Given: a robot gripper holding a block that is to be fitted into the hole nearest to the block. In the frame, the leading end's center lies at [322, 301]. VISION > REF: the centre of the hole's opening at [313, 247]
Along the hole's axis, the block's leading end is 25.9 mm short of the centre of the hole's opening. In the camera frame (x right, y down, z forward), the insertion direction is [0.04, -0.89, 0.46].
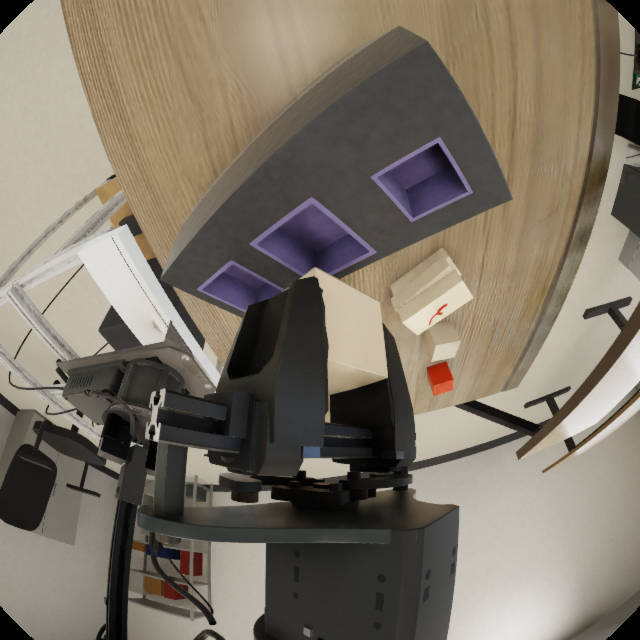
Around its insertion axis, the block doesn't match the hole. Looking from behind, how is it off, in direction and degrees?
Counter-clockwise by 6.2°

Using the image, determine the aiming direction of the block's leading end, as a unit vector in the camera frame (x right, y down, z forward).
[-0.01, -0.87, 0.49]

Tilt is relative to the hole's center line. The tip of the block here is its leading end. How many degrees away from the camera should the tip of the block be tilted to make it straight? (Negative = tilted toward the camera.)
-1.7°

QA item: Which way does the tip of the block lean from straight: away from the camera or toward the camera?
The tip leans 1.7° away from the camera.

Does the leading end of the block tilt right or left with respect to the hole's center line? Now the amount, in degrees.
left, 2.8 deg

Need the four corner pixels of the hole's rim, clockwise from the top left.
[256, 244], [311, 202], [370, 251], [314, 280]

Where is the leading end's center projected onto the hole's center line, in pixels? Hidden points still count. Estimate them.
[309, 301]

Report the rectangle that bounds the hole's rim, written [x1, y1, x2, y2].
[256, 202, 370, 280]

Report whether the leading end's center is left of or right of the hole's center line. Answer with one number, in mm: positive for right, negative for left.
4.6

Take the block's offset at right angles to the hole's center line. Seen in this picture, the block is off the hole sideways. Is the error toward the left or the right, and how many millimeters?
Toward the right, 4.6 mm

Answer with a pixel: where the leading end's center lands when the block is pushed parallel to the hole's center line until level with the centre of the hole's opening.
[324, 247]

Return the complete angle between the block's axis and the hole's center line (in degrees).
3.2 deg

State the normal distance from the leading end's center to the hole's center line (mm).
4.6 mm
